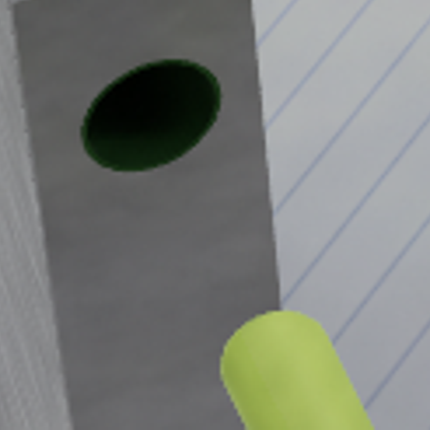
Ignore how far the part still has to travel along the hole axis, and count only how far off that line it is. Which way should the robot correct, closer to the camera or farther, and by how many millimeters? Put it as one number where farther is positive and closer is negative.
-4 mm

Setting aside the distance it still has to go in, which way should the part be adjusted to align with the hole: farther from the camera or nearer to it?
Nearer

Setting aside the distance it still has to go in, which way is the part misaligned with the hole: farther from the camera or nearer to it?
Farther
